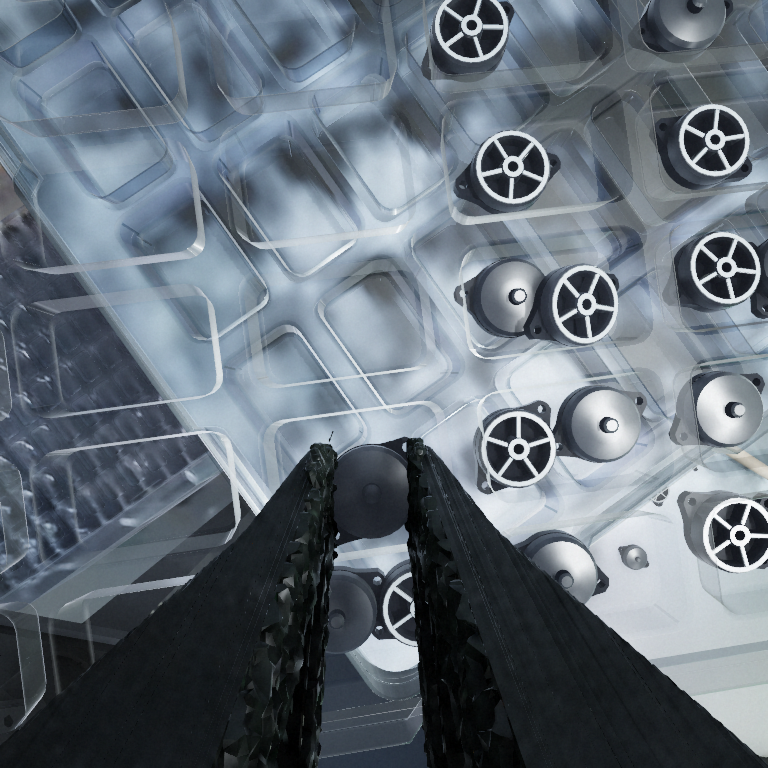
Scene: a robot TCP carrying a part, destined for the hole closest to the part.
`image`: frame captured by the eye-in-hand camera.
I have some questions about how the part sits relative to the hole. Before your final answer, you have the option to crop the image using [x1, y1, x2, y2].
[70, 280, 510, 720]
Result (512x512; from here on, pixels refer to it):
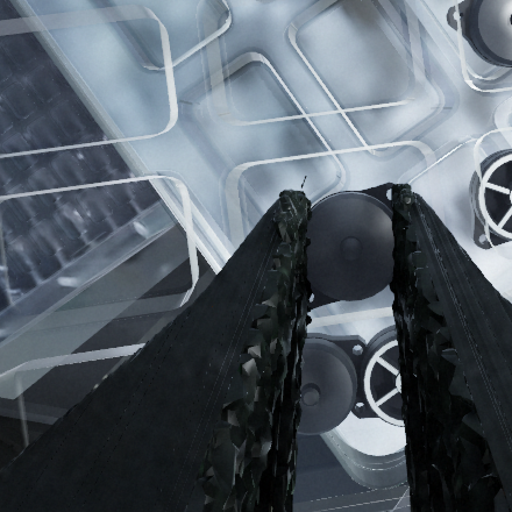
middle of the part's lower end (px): (350, 243)
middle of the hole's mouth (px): (337, 218)
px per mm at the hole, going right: 5.2
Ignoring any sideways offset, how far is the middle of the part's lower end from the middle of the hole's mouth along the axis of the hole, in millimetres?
Unclear from nearly end-on: roughly 0 to 11 mm. A side view would settle it.
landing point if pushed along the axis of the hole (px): (349, 236)
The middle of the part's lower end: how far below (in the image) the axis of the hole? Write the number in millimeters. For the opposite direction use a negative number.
3.5
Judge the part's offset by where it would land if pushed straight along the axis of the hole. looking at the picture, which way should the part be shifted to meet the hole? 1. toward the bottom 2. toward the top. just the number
2
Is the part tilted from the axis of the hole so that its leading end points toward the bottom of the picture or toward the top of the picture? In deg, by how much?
5° down
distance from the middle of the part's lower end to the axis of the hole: 4.2 mm
